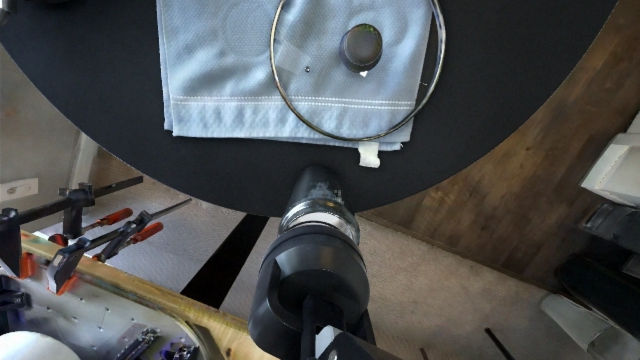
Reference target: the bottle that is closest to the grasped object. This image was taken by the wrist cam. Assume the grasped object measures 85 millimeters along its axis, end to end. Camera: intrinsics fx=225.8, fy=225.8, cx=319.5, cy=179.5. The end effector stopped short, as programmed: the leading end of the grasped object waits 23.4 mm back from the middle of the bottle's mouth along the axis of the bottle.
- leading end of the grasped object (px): (312, 257)
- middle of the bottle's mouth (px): (318, 247)
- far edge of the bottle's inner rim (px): (317, 279)
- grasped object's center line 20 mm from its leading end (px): (312, 272)
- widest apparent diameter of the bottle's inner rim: 73 px
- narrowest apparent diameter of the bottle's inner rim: 65 px
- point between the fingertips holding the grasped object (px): (313, 319)
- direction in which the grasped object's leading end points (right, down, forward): [-0.04, -0.23, 0.97]
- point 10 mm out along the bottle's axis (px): (318, 252)
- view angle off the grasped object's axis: 32°
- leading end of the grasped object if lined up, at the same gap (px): (318, 261)
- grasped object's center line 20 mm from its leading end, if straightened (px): (312, 272)
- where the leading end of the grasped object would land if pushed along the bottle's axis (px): (313, 243)

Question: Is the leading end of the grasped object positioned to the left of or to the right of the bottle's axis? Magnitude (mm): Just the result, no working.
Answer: left, 5.2 mm

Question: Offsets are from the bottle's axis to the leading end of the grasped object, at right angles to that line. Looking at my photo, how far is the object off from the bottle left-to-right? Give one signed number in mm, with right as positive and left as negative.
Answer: -5.2 mm

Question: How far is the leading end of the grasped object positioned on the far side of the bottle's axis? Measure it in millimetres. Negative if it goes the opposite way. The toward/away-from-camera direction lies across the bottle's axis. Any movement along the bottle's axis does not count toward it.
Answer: -4.0

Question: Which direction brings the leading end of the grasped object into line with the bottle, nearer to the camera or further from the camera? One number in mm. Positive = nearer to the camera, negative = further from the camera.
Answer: -4.0
